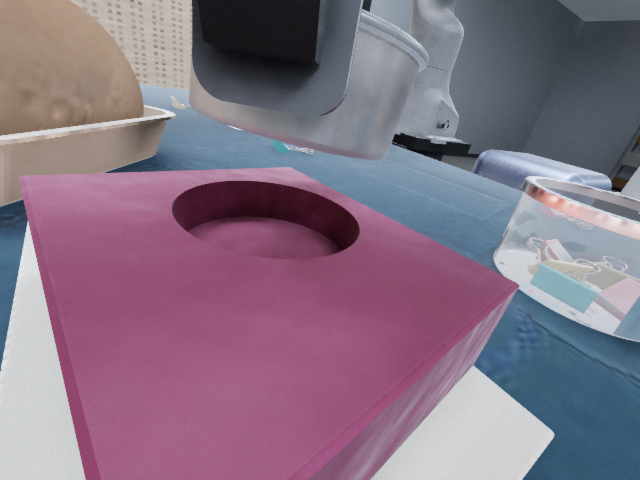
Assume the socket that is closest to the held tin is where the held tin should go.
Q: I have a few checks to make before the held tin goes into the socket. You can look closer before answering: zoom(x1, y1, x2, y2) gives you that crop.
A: zoom(70, 0, 420, 350)
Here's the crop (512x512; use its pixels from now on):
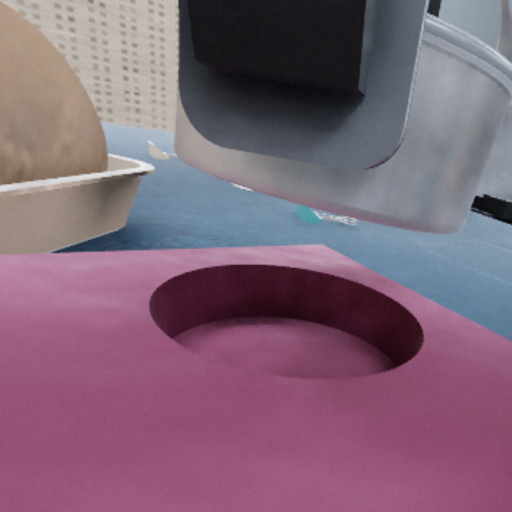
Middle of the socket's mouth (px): [294, 308]
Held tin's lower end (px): [325, 193]
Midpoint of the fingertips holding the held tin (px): [342, 131]
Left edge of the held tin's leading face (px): [179, 154]
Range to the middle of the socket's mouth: 8.7 cm
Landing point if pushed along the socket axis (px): [308, 311]

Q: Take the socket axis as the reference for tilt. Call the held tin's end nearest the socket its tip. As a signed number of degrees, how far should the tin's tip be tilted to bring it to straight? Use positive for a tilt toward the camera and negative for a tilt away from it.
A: -3°

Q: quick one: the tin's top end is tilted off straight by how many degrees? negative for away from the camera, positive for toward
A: -3°

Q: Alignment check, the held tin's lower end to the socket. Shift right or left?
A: Left

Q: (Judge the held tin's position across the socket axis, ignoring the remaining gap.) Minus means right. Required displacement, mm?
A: 3 mm
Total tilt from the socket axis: 5°
